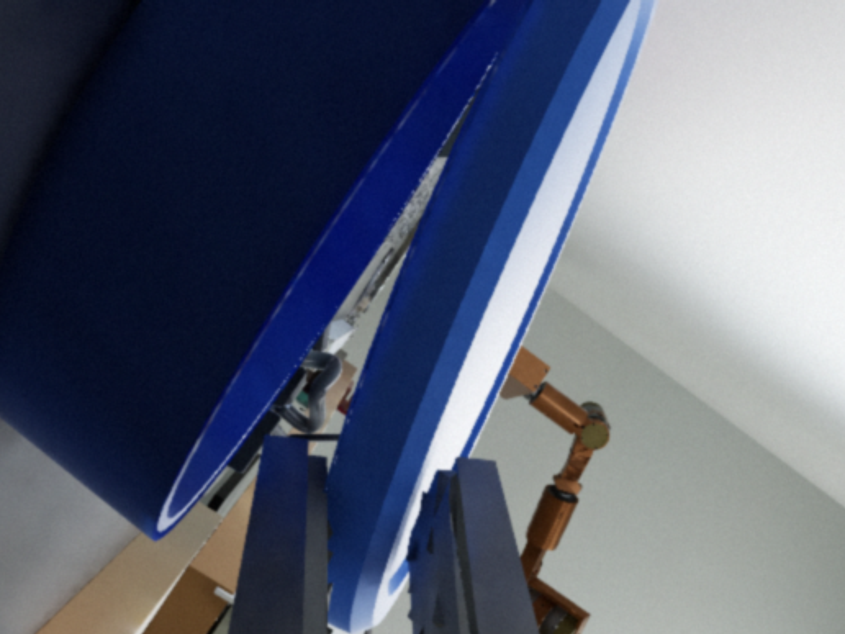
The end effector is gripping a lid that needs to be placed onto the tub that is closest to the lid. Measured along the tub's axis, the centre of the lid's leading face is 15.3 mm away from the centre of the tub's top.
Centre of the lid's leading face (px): (463, 289)
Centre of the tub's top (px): (349, 261)
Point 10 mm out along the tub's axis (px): (407, 303)
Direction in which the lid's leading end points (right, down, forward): [-0.91, -0.41, 0.04]
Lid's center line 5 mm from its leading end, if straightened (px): (491, 309)
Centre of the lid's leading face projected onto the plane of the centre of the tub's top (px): (373, 223)
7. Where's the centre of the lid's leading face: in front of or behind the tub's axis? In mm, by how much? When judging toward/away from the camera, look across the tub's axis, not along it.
Can't tell exactly from this view: somewhere between 5.0 mm in front and 9.0 mm behind. I'd look again from closer, or from another side.
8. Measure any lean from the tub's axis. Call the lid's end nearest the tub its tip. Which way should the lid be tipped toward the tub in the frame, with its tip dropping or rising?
rising
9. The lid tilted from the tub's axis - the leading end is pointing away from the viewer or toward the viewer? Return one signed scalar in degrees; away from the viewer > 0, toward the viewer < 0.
11
